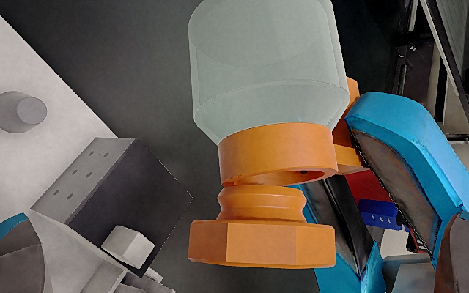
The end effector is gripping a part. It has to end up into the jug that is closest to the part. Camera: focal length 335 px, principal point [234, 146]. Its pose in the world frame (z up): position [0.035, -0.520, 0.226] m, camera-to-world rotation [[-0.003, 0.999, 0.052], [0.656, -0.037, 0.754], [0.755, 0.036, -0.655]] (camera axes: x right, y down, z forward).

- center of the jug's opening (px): [278, 179]
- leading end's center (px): [261, 191]
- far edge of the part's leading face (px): [263, 196]
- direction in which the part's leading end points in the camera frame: [0.04, -0.96, 0.27]
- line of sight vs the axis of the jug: 82°
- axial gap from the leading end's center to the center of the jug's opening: 3.6 mm
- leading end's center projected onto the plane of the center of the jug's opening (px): [260, 181]
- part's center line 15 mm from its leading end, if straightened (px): [266, 236]
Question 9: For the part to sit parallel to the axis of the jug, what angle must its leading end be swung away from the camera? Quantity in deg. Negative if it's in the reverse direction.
-2
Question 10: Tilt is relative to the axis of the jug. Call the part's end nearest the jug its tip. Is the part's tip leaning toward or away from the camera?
It's leaning away from the camera.
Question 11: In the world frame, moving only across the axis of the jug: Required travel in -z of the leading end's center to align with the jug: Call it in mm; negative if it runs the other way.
-4.5
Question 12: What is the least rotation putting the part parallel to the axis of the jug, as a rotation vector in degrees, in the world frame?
[-2, -5, 5]
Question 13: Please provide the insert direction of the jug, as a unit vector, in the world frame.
[-0.95, 0.17, -0.27]
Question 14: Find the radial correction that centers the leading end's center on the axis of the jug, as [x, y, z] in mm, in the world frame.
[-0.5, 4.5, 4.5]
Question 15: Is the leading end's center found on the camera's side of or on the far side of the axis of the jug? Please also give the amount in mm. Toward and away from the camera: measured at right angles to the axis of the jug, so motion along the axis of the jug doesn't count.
Hard to tell from this view: probably between 3.0 mm to the camera's side and 7.0 mm to the far side. I'd look again from closer, or from another side.
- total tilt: 7°
